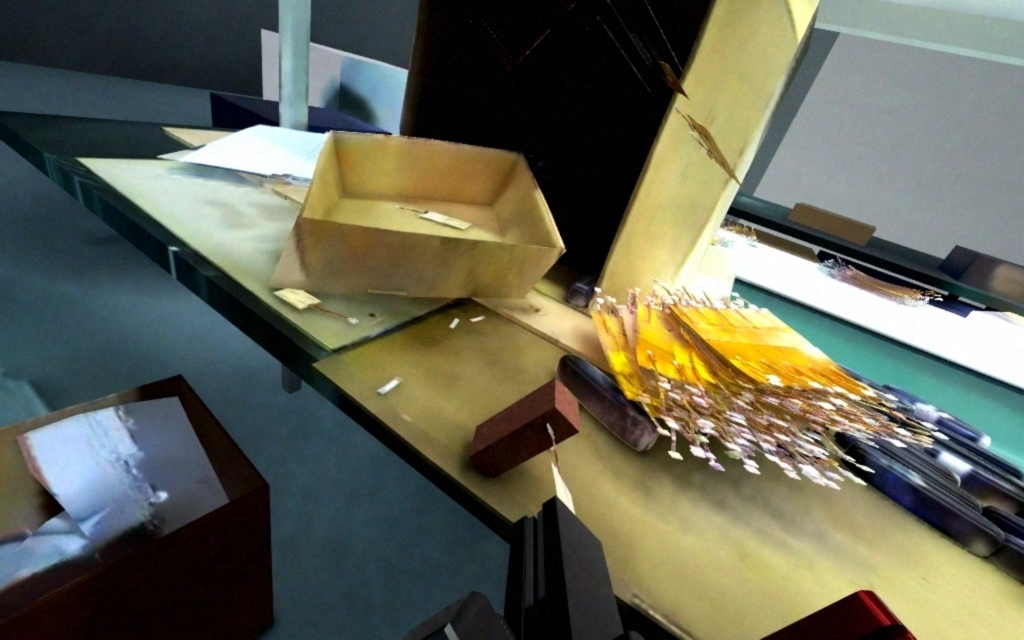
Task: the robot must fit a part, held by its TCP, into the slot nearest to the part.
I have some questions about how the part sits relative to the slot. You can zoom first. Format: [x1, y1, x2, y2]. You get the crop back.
[510, 390, 610, 490]
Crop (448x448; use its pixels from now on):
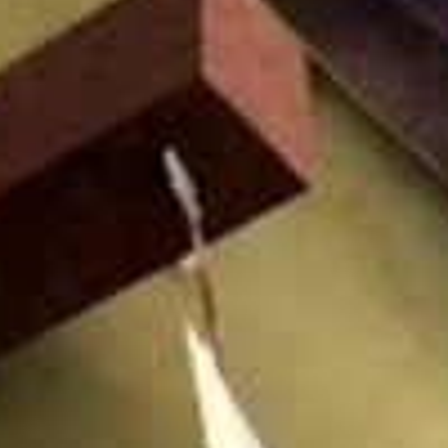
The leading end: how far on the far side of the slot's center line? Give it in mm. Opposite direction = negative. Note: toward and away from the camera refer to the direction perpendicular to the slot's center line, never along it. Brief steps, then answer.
Leading end at [179, 170], slot at [175, 181]
Gap along the axis ≈ 1.1 mm
Pushed straight in, it lands at [179, 164]
Its miss has a component of 17.4 px to the near side
Scale that way ≈ 5.97 px/mm
Offset = 17.4 / 5.97 = 2.9 mm
Final answer: -2.9
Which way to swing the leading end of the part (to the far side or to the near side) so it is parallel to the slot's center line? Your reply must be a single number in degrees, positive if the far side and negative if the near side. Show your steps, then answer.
If it were straight, the part would be seen about 42° from end-on
It's seen about 36° from end-on
Its tail end leans 42 - 36 = 6° to the near side, so its leading end points to the far side
Final answer: -6
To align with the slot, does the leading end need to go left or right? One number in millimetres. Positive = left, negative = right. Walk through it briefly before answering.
Leading end at [179, 170], slot at [175, 181]
Gap along the axis ≈ 1.1 mm
Pushed straight in, it lands at [179, 164]
Its miss has a component of 3.6 px right
Scale that way ≈ 7.83 px/mm
Offset = 3.6 / 7.83 = 0.5 mm
Final answer: +0.5
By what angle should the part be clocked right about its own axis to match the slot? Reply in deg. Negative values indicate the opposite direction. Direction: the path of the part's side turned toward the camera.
-14
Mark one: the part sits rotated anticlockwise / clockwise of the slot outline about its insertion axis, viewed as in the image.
clockwise
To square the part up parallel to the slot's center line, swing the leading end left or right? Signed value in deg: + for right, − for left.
+8
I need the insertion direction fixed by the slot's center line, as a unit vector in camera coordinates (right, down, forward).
[0.10, -0.46, 0.88]
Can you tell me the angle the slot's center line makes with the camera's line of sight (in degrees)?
42°
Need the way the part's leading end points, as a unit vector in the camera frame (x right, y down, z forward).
[-0.03, -0.35, 0.94]
